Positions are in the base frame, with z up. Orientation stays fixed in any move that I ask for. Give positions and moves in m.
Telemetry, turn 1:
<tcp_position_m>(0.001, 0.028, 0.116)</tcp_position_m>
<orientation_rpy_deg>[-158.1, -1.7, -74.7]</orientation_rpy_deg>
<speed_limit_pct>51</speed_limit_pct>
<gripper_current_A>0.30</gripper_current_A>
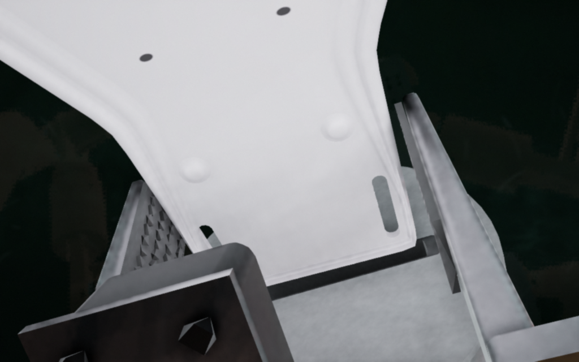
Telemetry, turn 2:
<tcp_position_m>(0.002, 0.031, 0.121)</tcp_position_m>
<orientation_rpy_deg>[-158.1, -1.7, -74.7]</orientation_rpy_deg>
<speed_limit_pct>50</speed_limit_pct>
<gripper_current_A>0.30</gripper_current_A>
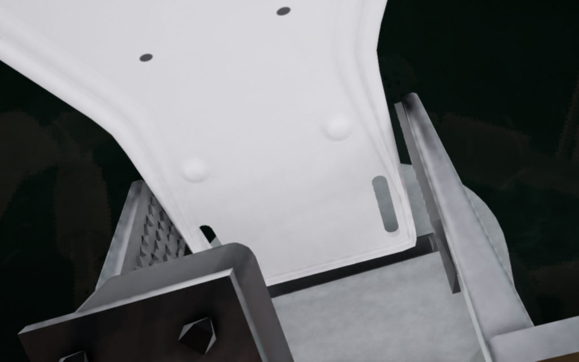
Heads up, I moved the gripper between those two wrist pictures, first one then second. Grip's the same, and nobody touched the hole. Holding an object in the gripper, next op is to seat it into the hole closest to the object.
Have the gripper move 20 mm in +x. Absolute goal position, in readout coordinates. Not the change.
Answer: (0.022, 0.031, 0.121)

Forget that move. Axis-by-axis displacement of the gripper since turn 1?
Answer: (0.001, 0.003, 0.005)
